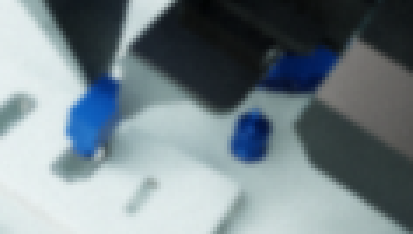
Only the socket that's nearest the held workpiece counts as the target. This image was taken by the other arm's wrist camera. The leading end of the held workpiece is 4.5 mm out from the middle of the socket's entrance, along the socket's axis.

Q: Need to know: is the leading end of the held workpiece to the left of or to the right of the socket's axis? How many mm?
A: 4 mm right
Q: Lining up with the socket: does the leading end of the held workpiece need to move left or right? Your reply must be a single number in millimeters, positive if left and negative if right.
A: 4
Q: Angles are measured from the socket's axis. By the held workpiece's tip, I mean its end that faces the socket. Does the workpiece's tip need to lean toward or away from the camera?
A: It needs to lean toward the camera.
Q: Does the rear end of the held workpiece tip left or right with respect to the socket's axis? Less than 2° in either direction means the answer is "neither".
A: right
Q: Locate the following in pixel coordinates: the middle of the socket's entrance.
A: (83, 157)
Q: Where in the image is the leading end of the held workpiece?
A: (94, 140)
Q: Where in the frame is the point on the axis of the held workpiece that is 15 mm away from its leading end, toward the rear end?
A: (98, 118)
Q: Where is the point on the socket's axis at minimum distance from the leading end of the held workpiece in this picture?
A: (82, 149)
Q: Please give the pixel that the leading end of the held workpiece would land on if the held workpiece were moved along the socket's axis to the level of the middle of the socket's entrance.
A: (94, 148)
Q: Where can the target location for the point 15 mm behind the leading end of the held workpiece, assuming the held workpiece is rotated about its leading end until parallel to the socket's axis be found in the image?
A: (92, 113)
